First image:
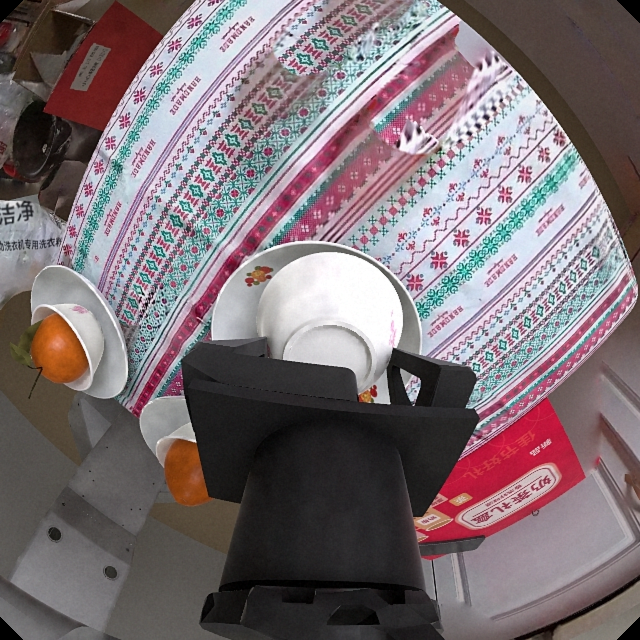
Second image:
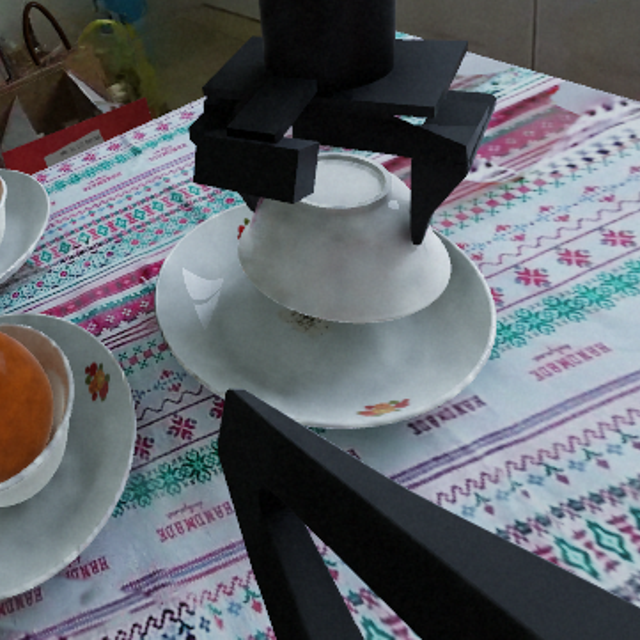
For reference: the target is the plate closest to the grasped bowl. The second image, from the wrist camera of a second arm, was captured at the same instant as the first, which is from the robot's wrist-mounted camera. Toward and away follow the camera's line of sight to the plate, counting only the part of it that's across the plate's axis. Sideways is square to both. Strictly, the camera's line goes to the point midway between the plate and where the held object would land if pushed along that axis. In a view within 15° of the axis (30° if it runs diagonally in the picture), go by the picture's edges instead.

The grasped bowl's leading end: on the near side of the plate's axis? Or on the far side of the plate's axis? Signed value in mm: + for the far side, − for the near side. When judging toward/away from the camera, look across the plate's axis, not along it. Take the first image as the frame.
-28.5
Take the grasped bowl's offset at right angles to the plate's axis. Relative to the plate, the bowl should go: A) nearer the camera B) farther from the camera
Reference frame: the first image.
B
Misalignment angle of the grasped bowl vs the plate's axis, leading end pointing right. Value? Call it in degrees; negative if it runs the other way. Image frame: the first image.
-3
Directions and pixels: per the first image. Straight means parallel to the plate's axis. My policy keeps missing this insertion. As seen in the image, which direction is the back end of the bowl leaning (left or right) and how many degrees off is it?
Right, 3 degrees
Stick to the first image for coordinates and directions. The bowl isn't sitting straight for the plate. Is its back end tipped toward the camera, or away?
Toward
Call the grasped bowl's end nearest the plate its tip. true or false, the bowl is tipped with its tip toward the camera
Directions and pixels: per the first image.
false
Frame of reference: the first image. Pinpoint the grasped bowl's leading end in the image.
[329, 325]
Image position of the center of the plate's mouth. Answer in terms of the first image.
[313, 351]
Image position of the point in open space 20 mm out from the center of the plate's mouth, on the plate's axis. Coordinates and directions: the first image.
[310, 364]
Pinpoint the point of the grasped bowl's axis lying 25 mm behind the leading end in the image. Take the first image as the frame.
[329, 339]
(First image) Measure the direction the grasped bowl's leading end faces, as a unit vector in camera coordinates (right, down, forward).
[0.03, -0.37, 0.93]
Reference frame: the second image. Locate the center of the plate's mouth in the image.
[302, 288]
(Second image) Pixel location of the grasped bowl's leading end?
[335, 254]
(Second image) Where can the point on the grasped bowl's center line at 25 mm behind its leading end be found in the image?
[335, 222]
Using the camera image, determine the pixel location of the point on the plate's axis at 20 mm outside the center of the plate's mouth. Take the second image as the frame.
[298, 264]
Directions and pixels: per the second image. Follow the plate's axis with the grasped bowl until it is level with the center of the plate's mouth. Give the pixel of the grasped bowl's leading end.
[336, 261]
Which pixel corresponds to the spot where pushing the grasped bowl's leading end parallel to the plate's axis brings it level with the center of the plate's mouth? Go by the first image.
[330, 321]
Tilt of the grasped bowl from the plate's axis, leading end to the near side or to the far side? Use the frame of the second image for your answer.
Near side
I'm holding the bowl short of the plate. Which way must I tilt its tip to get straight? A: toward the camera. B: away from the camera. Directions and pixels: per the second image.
B
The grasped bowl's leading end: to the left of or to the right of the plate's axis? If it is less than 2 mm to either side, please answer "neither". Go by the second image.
Right
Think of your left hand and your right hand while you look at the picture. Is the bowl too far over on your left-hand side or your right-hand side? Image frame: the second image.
It's too far over on the right-hand side.
